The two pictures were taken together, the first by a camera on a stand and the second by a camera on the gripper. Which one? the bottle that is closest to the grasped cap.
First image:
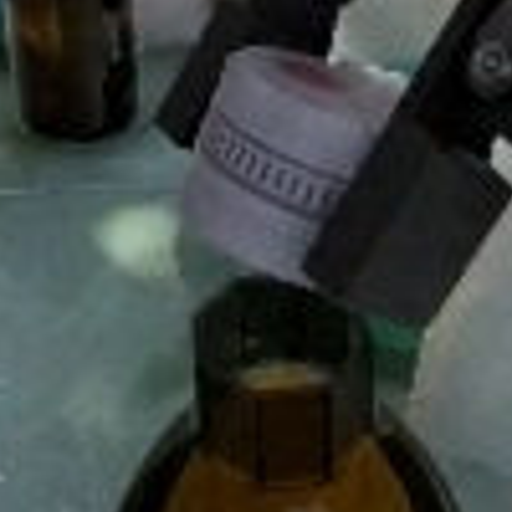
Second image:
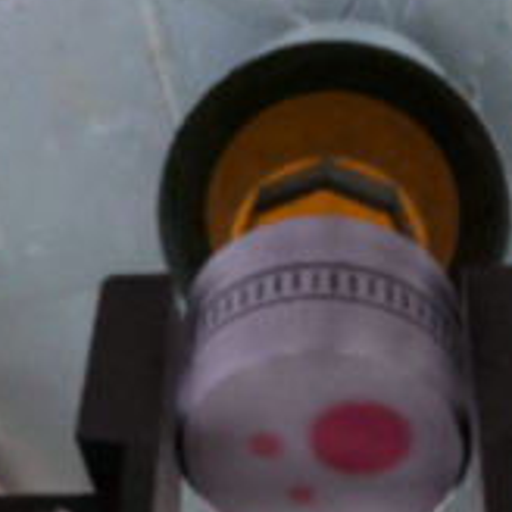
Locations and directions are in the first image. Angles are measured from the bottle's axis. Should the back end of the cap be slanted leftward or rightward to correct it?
It should be slanted leftward.

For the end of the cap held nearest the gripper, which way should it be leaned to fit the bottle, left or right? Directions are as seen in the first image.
left

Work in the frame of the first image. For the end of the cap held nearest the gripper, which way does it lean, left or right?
right

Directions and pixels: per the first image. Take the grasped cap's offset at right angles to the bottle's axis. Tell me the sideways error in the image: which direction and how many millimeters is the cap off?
Right, 1.4 mm

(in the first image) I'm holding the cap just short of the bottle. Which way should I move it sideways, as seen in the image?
Left.

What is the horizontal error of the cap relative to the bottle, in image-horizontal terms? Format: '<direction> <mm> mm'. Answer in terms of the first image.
right 1.4 mm

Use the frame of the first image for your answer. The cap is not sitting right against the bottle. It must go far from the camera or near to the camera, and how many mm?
Near to the camera, by 0.8 mm.

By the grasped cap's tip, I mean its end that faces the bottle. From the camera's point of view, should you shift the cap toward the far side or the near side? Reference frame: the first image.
The near side

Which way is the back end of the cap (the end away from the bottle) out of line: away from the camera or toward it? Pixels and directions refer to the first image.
Away from the camera

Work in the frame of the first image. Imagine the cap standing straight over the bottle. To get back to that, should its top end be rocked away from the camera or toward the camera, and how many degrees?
Toward the camera, 14 degrees.

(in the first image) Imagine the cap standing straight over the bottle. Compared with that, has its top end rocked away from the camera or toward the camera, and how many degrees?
Away from the camera, 14 degrees.
